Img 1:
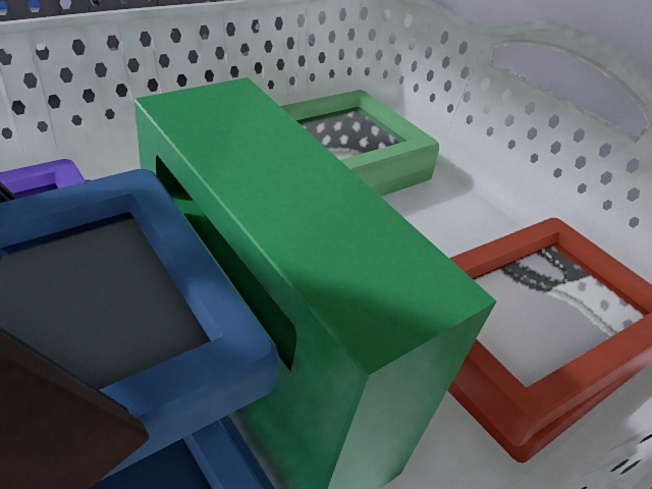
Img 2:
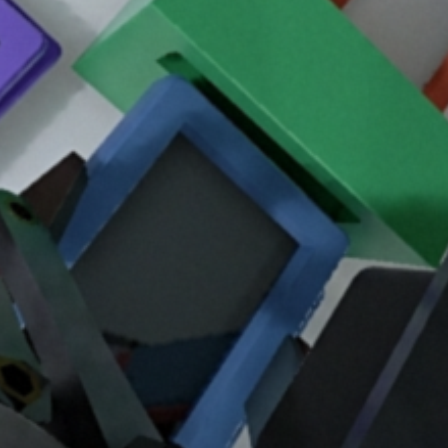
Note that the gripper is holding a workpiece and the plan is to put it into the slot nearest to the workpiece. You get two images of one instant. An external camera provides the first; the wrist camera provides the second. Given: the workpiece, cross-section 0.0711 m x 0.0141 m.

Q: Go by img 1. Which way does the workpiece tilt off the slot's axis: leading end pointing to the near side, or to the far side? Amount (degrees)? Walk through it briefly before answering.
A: If it were straight, the workpiece would be seen about 71° from end-on
It's seen about 72° from end-on
Its tail end leans 72 - 71 = 1° to the far side, so its leading end points to the near side
Final answer: Near side, 1°
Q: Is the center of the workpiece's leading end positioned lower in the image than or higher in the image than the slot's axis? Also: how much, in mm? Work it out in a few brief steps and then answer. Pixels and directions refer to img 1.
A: Leading end at (209, 264), slot at (216, 251)
Gap along the axis ≈ 3.4 mm
Pushed straight in, it lands at (221, 259)
Its miss has a component of 9.7 px toward the bottom of the picture
Scale that way ≈ 3.91 px/mm
Offset = 9.7 / 3.91 = 2.5 mm
Final answer: Lower, 2.5 mm
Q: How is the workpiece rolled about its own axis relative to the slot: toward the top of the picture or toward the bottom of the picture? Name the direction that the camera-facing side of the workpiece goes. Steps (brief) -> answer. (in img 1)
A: Across its leading end, its midline runs from (152, 182) to (282, 370)
Matched to the slot, that would run from (152, 185) to (282, 367)
So it's rolled about 2° toward the bottom of the picture
Final answer: Down
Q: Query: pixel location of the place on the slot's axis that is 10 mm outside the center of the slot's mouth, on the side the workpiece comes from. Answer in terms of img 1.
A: (179, 264)
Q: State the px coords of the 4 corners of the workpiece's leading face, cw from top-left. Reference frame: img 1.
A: (151, 162), (285, 352), (279, 387), (154, 201)
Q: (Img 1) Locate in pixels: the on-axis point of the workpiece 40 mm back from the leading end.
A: (40, 324)
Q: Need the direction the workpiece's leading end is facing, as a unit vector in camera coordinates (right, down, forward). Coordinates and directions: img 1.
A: [0.81, -0.31, 0.50]
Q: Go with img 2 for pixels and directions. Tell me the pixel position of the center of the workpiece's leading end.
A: (259, 158)
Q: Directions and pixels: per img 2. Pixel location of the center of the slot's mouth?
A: (260, 142)
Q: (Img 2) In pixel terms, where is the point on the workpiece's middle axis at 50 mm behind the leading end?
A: (149, 311)
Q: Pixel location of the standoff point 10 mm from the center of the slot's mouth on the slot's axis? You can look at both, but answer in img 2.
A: (241, 171)
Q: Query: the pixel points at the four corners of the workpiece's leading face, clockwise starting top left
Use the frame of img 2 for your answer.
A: (160, 75), (180, 67), (357, 239), (328, 236)
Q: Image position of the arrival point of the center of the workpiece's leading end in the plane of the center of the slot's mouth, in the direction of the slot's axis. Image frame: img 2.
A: (266, 149)
